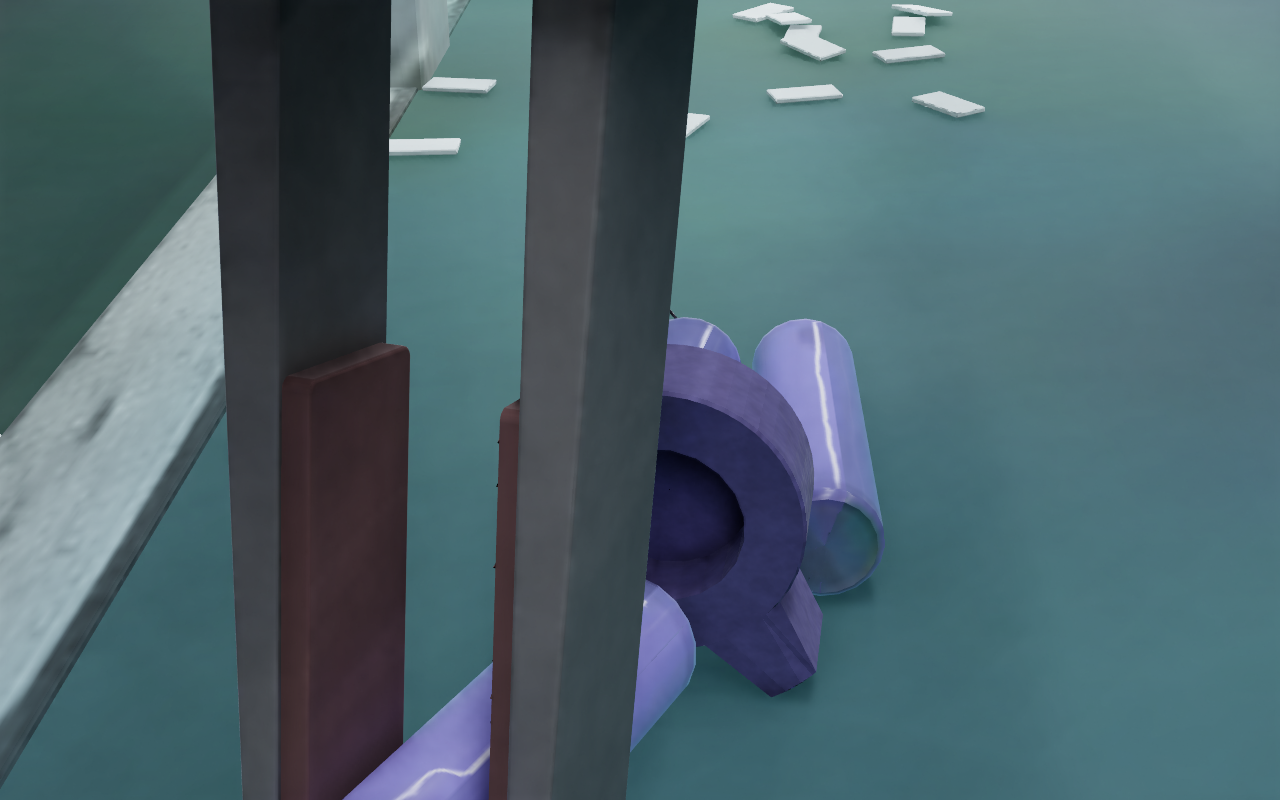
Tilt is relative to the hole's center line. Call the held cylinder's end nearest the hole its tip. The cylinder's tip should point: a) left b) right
a

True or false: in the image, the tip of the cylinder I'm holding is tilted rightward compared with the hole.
True

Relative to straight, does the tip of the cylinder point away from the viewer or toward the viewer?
away

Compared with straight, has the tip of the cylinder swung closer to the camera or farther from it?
farther
